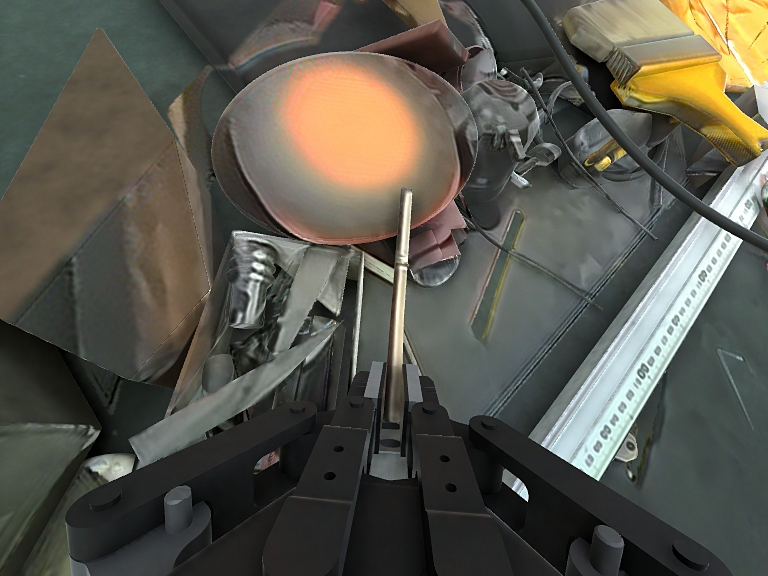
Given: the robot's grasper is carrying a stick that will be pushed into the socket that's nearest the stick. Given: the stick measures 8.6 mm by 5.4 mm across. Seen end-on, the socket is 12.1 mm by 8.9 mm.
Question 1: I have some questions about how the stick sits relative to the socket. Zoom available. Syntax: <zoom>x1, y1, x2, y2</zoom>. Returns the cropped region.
<zoom>360, 350, 460, 450</zoom>
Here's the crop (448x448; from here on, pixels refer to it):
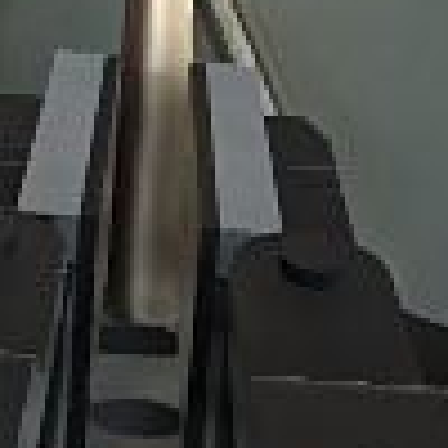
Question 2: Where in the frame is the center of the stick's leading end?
x=141, y=320
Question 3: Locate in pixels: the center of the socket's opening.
x=124, y=340
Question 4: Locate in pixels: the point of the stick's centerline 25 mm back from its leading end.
x=157, y=70
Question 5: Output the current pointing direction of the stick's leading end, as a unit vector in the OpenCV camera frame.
[-0.07, 0.98, -0.17]
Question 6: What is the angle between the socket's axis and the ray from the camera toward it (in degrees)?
73°
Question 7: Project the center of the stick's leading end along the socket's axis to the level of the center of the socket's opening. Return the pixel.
x=140, y=347
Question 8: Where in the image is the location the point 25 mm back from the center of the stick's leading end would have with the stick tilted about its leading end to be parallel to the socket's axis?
x=157, y=72
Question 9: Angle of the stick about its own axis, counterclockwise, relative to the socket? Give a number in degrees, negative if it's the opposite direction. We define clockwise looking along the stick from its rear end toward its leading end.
+2
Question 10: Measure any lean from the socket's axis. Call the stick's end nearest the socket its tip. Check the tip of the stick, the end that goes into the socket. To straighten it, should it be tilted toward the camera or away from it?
Away from it
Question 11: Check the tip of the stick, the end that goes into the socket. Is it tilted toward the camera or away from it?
Toward the camera
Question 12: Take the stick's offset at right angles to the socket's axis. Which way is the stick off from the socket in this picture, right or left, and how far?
Right, 2 mm
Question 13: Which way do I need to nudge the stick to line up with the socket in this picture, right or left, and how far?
Left, 2 mm
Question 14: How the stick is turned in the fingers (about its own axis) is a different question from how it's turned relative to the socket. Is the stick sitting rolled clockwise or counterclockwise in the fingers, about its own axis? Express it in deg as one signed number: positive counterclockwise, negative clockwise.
+7
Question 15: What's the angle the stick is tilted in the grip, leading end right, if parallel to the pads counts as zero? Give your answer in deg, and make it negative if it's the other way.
0
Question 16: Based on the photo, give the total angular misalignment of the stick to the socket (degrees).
4°
